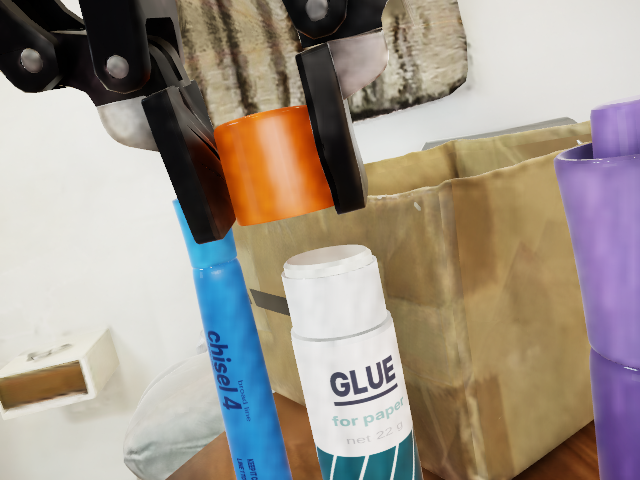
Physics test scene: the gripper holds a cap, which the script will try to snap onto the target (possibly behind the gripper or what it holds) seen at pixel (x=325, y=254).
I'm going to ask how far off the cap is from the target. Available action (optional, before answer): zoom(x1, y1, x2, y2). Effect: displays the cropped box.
zoom(190, 50, 440, 300)
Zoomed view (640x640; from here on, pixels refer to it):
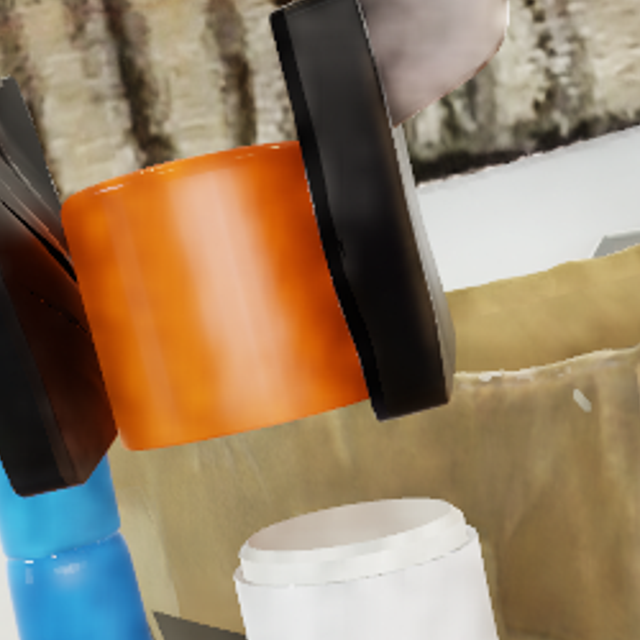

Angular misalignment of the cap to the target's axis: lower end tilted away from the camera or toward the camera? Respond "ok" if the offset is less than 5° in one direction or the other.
ok

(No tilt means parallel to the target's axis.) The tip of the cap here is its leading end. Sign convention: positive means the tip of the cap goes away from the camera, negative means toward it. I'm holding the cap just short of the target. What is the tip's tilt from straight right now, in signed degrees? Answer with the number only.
-2.0

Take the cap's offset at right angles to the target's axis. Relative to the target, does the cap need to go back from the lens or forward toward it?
Forward toward the lens, 3 mm.

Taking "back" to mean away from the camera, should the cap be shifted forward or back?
forward

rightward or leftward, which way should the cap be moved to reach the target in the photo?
rightward

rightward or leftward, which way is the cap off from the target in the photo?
leftward

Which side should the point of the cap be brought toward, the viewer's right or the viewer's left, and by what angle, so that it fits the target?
The viewer's left, 1.5°

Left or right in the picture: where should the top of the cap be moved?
Right
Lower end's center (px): (256, 418)
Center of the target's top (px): (346, 522)
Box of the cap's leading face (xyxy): [122, 387, 389, 451]
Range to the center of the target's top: 14.3 cm
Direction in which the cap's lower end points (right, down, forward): [0.22, 0.97, 0.13]
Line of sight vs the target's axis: 79.3°
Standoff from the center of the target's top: 12 mm
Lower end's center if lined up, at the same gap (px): (324, 408)
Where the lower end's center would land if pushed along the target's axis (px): (279, 530)
